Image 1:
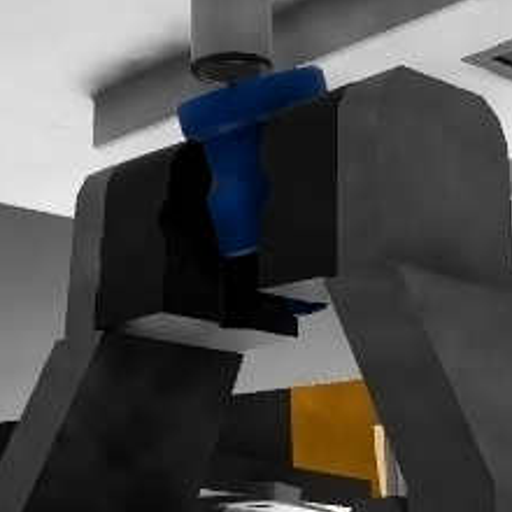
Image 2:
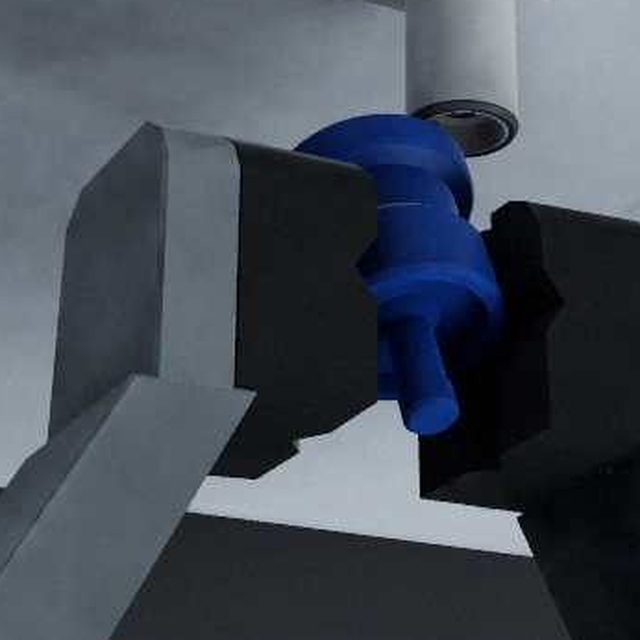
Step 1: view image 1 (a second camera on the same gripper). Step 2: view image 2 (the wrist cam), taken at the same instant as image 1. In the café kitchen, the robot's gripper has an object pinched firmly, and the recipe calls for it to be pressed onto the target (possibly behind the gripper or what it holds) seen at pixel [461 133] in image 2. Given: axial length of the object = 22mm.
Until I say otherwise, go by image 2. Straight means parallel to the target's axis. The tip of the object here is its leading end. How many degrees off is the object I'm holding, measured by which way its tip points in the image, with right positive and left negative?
-12°
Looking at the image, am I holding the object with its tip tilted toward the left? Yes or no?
Yes
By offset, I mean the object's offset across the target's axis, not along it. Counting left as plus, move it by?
-6.9 mm
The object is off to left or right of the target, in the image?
Left
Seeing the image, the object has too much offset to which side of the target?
The left
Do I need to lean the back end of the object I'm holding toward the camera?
No.
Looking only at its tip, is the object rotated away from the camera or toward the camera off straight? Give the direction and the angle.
Away from the camera, 19°
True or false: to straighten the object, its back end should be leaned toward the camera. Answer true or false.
false
